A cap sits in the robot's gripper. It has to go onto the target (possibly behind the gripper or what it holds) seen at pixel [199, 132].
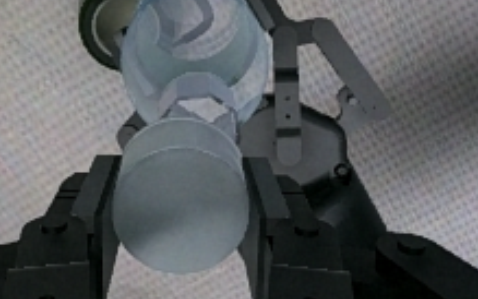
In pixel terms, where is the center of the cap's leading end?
(181, 177)
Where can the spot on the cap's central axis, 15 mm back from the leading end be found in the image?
(181, 201)
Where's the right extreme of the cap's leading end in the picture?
(245, 175)
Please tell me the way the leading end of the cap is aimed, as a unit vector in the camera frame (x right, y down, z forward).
[-0.02, -0.19, 0.98]
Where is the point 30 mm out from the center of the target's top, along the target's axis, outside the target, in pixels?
(201, 181)
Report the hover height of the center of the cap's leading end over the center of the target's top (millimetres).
28.2
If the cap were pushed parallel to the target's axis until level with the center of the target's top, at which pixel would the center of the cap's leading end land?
(182, 131)
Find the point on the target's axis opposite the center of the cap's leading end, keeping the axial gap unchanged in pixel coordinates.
(201, 178)
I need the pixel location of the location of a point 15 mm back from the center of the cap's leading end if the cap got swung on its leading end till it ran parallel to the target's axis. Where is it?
(181, 208)
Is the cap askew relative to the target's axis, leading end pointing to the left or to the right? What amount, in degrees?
0°
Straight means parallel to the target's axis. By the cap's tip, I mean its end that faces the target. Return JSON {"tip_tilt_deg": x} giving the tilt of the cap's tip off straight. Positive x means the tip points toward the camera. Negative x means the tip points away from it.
{"tip_tilt_deg": -7}
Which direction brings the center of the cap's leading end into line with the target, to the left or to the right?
Right
